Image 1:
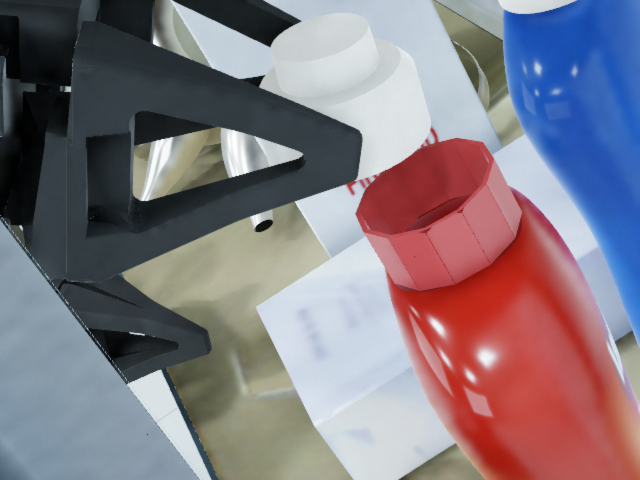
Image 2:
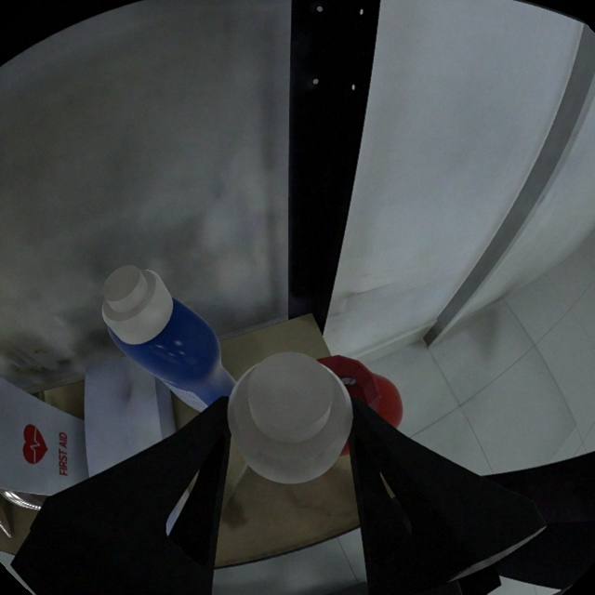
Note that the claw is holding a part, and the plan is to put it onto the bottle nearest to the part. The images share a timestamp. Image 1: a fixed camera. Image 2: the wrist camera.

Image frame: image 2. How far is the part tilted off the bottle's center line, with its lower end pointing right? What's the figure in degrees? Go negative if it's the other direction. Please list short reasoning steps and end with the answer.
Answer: Lower end at [289, 427]
30 mm back along its center line: [289, 392]
If it were straight, that would be at [290, 412]
The difference has a component of 0.8 px left
At about 3.29 px/mm, that's 0.8 / 3.29 = 0.2 mm
Its tail end leans asin(0.2 / 30) = 0° that way
Final answer: 0
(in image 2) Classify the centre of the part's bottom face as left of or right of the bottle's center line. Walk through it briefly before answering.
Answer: Lower end at [289, 427], bottle at [338, 394]
Gap along the axis ≈ 10.2 mm
Pushed straight on, it lands at [289, 430]
Its miss has a component of 49.7 px left
Scale that way ≈ 2.24 px/mm
Offset = 49.7 / 2.24 = 22.2 mm
Final answer: Left
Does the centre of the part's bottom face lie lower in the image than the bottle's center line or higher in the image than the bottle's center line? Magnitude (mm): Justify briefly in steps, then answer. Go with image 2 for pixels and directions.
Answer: Lower end at [289, 427], bottle at [338, 394]
Gap along the axis ≈ 10.2 mm
Pushed straight on, it lands at [289, 430]
Its miss has a component of 35.4 px down in the image
Scale that way ≈ 2.14 px/mm
Offset = 35.4 / 2.14 = 16.5 mm
Final answer: 16.5 mm lower
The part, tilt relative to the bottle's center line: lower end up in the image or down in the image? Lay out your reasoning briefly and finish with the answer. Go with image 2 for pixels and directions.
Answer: Lower end at [289, 427]
30 mm back along its center line: [289, 392]
If it were straight, that would be at [290, 412]
The difference has a component of 20.5 px up in the image
At about 3.12 px/mm, that's 20.5 / 3.12 = 6.6 mm
Its tail end leans asin(6.6 / 30) = 13° that way, so its lower end points down in the image
Final answer: Down
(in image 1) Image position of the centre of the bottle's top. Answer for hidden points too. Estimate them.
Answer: [423, 186]
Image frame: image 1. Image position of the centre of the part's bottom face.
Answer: [349, 140]
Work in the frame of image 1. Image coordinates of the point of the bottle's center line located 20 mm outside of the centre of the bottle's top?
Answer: [391, 129]
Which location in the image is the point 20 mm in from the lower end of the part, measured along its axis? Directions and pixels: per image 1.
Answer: [331, 79]
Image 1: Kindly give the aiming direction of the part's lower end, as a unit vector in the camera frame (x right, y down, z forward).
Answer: [0.25, 0.80, 0.55]
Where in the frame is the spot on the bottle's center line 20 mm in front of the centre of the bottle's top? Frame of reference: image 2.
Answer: [346, 381]
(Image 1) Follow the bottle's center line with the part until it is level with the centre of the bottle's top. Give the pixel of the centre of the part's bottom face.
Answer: [365, 167]
